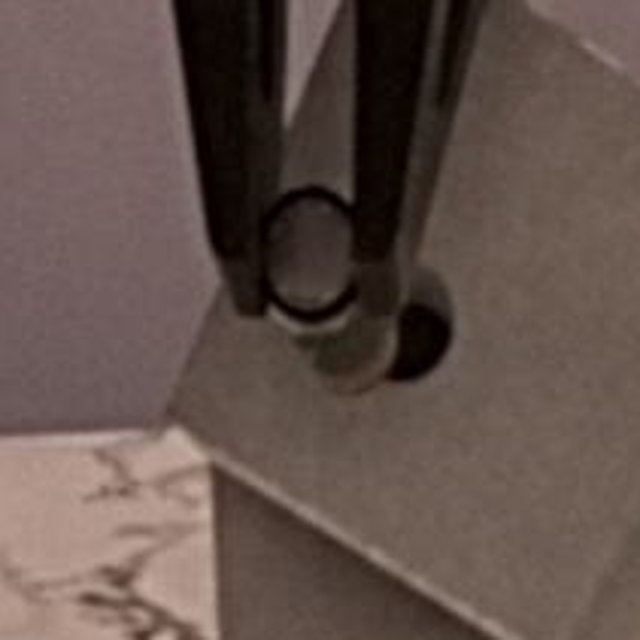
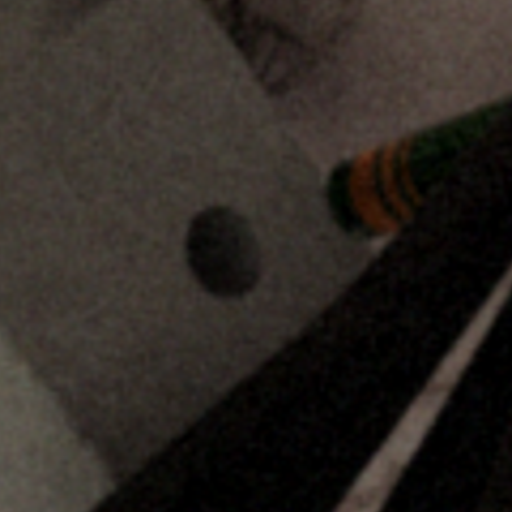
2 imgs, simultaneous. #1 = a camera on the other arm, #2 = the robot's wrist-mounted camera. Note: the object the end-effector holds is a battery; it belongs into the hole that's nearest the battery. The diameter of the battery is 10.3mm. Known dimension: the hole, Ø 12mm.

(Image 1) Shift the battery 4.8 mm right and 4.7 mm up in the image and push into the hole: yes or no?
Yes. It's already straight, so go ahead.
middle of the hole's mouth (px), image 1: (402, 321)
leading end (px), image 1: (351, 342)
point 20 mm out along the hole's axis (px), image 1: (395, 285)
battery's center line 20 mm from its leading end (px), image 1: (334, 305)
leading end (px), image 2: (351, 201)
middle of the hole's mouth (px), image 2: (224, 252)
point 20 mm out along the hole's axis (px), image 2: (325, 214)
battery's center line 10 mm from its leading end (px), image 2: (410, 181)
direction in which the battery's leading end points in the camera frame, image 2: [-0.72, 0.23, 0.65]
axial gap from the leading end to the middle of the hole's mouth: 18.0 mm
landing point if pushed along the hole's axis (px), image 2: (261, 236)
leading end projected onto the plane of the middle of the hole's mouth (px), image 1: (361, 369)
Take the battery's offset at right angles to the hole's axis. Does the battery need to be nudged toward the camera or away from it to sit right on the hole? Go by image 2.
Toward it
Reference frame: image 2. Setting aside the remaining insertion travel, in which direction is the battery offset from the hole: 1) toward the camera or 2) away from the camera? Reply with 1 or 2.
2
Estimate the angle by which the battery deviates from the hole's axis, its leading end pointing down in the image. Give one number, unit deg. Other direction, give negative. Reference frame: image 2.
-1
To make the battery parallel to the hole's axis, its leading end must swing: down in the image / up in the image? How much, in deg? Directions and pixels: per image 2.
1 degree down
